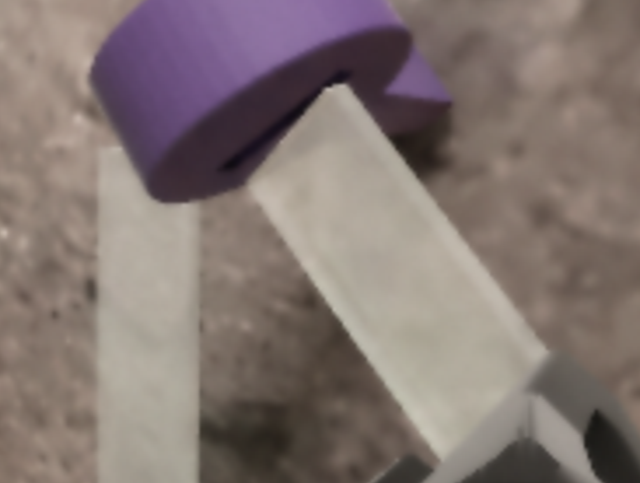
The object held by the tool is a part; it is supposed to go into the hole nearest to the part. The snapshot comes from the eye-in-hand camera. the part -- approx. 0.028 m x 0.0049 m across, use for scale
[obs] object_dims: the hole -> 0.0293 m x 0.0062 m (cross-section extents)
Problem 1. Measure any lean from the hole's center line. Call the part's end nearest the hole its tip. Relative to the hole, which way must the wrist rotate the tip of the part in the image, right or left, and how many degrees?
Right, 3 degrees

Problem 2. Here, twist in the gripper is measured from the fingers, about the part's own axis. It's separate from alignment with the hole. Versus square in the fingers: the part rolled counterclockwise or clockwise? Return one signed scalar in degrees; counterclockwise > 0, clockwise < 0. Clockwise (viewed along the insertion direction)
18

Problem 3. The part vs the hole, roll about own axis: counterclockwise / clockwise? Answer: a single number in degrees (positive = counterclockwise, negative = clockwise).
18
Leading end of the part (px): x=293, y=134
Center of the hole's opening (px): x=284, y=122
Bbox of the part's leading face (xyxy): [243, 80, 345, 183]
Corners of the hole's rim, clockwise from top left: x=214, y=171, x=339, y=70, x=356, y=71, x=234, y=169
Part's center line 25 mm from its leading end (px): x=378, y=253
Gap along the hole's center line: 0.0025 m
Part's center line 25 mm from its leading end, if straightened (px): x=371, y=258
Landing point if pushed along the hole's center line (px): x=285, y=122
